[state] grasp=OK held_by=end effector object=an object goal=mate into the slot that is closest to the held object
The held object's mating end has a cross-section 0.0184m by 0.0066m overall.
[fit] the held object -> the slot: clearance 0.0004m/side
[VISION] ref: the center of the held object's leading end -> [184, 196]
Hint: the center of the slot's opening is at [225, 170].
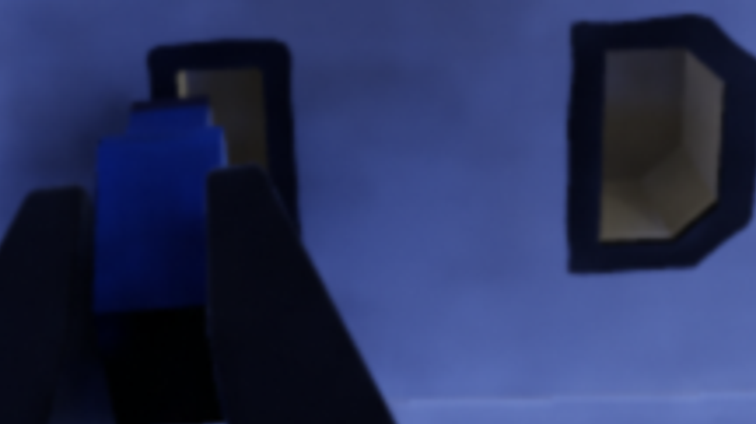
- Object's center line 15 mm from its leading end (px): [175, 288]
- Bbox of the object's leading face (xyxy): [131, 94, 235, 292]
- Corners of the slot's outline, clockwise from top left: [174, 70], [262, 66], [274, 266], [191, 268]
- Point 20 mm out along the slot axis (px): [221, 295]
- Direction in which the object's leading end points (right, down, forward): [0.07, -0.33, 0.94]
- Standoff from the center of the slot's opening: 3.2 mm
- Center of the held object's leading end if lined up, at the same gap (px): [225, 188]
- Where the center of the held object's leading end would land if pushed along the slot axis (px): [185, 178]
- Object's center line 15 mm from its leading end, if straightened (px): [175, 291]
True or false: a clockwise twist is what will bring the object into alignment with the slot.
True
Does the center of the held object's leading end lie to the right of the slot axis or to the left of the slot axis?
Left
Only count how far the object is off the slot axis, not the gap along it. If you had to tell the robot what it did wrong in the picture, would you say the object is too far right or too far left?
I'd say it's too far left.
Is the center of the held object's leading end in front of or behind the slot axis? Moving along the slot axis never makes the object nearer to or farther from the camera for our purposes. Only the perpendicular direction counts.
Behind
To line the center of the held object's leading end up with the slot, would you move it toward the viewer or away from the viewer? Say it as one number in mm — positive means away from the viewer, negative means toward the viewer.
-1.1
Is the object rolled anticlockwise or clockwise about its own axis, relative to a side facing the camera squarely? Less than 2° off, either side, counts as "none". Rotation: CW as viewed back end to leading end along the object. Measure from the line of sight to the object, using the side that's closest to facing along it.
Anticlockwise
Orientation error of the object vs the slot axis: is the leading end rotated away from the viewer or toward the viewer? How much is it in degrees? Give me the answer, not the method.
1° away
